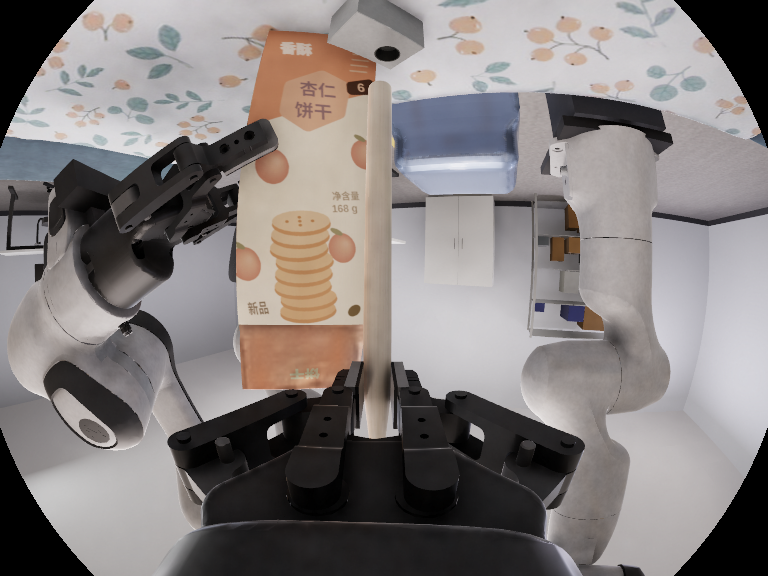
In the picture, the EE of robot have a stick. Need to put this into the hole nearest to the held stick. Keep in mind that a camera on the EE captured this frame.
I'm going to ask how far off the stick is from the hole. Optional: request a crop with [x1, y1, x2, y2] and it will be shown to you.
[280, 10, 430, 160]
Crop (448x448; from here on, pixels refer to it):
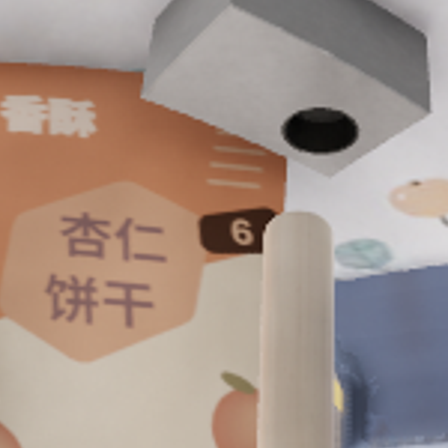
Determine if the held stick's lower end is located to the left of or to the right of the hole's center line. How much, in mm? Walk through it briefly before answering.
Leading end at [299, 223], hole at [320, 131]
Gap along the axis ≈ 37.0 mm
Pushed straight in, it lands at [303, 112]
Its miss has a component of 17.7 px to the left
Scale that way ≈ 4.11 px/mm
Offset = 17.7 / 4.11 = 4.3 mm
Answer: 4.3 mm left
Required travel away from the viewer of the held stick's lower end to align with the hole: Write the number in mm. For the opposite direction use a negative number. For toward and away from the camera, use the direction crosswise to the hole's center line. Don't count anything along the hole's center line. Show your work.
Leading end at [299, 223], hole at [320, 131]
Gap along the axis ≈ 37.0 mm
Pushed straight in, it lands at [303, 112]
Its miss has a component of 18.4 px toward the viewer
Scale that way ≈ 2.49 px/mm
Offset = 18.4 / 2.49 = 7.4 mm
Answer: 7.4
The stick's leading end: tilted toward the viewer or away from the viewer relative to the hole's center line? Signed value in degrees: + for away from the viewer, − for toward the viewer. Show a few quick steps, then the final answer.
If it were straight, the stick would be seen about 54° from end-on
It's seen about 48° from end-on
Its tail end leans 54 - 48 = 6° toward the viewer, so its leading end points away from the viewer
Answer: 6
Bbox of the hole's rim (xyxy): [285, 110, 355, 152]
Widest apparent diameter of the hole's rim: 71 px
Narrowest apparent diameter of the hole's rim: 42 px
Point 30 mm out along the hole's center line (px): [318, 218]
